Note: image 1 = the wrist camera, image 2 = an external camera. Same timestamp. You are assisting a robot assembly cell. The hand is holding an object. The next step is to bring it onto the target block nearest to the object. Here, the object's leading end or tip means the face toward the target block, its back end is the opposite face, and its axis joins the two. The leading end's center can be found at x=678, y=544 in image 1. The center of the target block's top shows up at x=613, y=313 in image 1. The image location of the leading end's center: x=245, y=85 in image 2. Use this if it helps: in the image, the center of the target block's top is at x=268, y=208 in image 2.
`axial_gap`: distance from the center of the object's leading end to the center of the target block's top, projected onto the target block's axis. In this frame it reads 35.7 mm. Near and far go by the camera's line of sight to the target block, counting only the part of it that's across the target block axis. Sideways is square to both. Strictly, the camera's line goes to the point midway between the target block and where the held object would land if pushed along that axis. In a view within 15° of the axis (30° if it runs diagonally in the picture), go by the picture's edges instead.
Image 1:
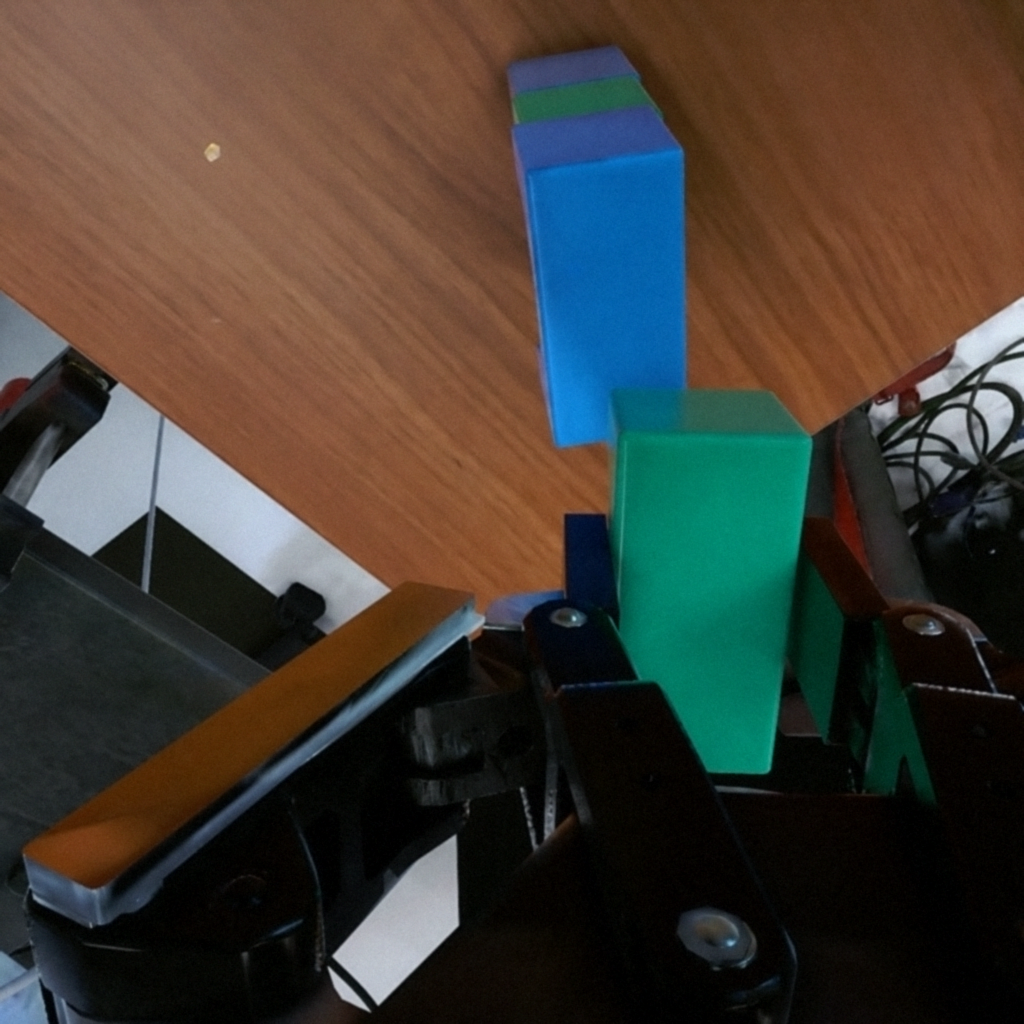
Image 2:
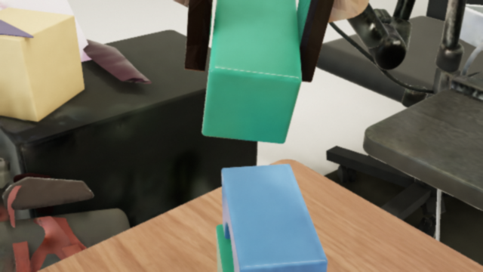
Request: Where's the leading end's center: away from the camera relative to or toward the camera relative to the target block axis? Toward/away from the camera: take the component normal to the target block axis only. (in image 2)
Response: Away

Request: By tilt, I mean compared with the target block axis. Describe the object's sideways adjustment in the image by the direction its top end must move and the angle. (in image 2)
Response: Left, 7.2°

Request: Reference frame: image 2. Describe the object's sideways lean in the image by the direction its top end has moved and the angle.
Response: Right, 7.2°

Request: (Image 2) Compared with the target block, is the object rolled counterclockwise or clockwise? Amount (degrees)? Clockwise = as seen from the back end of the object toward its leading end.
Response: 7.9° clockwise

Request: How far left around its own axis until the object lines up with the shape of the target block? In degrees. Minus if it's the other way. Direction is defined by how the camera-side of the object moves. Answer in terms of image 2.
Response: -7.9

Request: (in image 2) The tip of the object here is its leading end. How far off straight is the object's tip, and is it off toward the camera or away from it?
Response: 16.6°, away from the camera

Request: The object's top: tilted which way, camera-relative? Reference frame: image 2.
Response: Toward the camera.
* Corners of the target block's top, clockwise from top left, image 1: x=522, y=170, x=686, y=146, x=688, y=431, x=554, y=450
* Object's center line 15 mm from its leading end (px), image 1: x=689, y=578
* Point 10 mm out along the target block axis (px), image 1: x=622, y=337
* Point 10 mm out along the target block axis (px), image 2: x=269, y=185
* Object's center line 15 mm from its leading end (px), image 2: x=250, y=53
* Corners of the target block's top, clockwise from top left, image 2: x=220, y=166, x=290, y=162, x=329, y=261, x=238, y=269
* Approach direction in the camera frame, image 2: [-0.01, 0.88, 0.48]
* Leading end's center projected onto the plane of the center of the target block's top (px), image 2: x=244, y=165
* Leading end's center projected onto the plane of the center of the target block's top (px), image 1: x=643, y=438

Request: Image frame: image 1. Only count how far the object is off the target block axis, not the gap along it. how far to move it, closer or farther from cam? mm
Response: closer, 30.7 mm
